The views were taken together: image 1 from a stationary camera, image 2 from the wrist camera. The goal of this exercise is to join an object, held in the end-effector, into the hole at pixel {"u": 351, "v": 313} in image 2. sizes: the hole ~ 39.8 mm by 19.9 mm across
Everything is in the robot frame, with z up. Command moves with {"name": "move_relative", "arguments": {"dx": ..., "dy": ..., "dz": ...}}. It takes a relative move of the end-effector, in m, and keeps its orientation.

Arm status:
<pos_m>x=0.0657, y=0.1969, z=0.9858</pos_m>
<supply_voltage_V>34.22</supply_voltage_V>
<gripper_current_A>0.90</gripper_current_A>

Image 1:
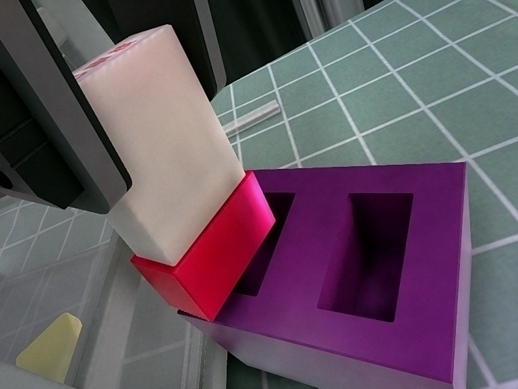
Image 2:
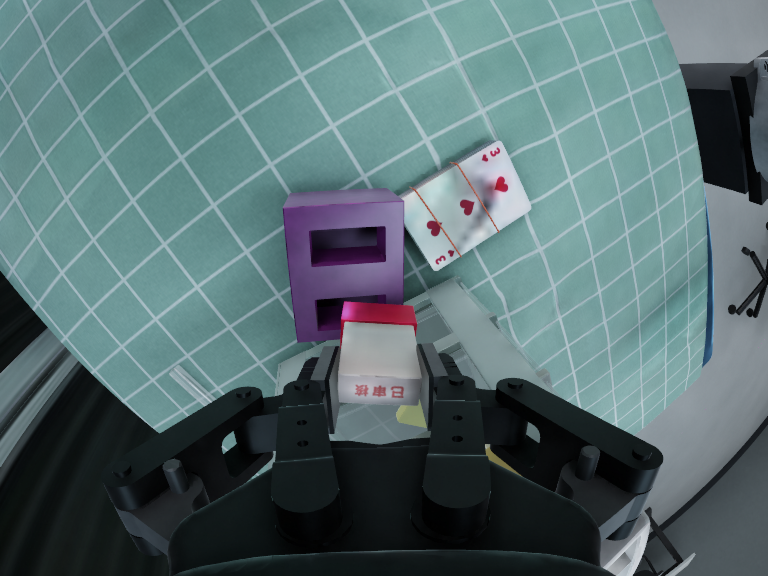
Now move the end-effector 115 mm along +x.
{"name": "move_relative", "arguments": {"dx": 0.1150, "dy": 0.0000, "dz": 0.0000}}

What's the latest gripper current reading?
0.90 A
